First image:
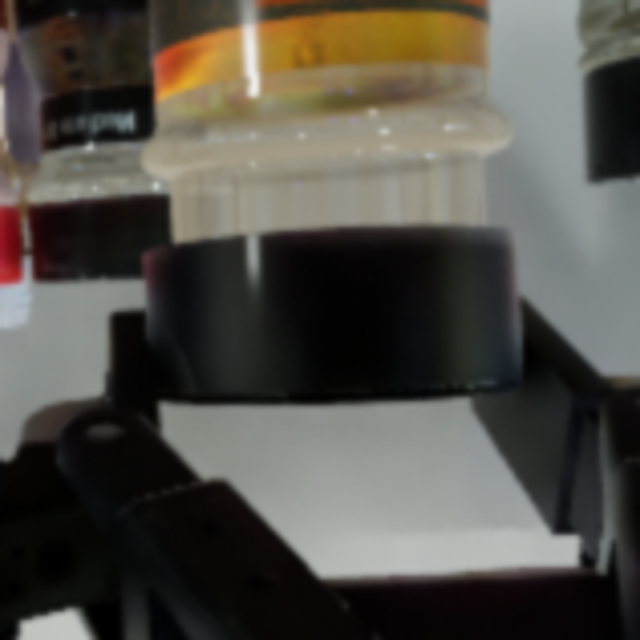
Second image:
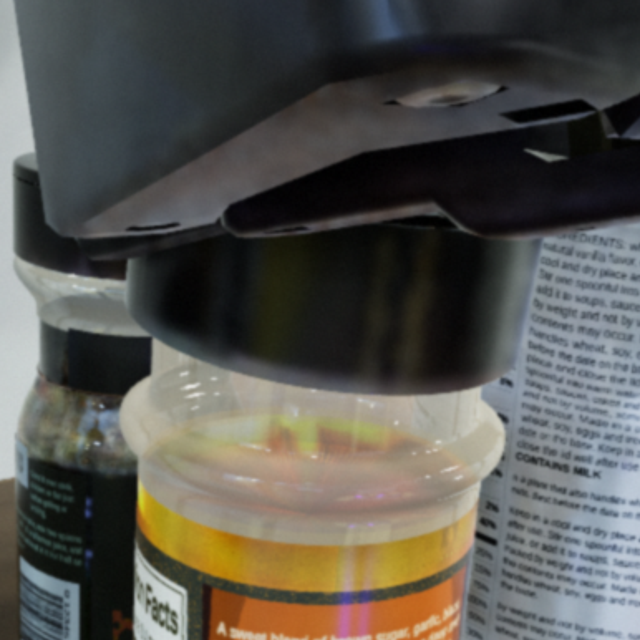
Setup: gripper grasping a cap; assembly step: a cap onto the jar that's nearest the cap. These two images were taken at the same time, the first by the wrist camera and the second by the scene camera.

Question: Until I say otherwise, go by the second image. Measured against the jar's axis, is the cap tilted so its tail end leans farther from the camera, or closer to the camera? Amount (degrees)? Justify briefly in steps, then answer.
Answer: If it were straight, the cap would be seen about 75° from end-on
It's seen about 72° from end-on
Its tail end leans 75 - 72 = 3° closer to the camera, so its leading end points farther from the camera
=> Closer, 3°

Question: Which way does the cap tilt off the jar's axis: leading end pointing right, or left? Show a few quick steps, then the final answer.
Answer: Leading end at (325, 320)
10 mm back along its center line: (335, 251)
If it were straight, that would be at (330, 249)
The difference has a component of 5.0 px right
At about 7.32 px/mm, that's 5.0 / 7.32 = 0.7 mm
Its tail end leans asin(0.7 / 10) = 4° that way, so its leading end points left
=> Left
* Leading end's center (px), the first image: (323, 246)
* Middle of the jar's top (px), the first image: (321, 171)
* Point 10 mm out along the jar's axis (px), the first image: (324, 237)
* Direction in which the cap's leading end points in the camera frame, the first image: [-0.04, -1.00, 0.03]
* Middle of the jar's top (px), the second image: (316, 396)
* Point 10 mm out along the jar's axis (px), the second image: (321, 329)
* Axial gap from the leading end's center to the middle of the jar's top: 11.4 mm
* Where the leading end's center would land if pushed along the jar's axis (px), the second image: (319, 396)
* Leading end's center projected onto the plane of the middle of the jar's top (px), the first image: (319, 171)

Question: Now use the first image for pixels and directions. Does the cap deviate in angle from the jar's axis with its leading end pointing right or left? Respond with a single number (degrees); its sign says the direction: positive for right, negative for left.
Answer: 0

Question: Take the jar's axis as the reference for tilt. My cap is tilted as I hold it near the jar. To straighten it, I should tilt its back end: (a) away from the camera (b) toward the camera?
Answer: a

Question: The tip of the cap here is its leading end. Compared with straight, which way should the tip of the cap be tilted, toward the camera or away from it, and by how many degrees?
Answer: Toward the camera, 5°

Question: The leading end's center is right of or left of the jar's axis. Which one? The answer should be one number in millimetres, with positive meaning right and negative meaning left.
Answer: -0.3
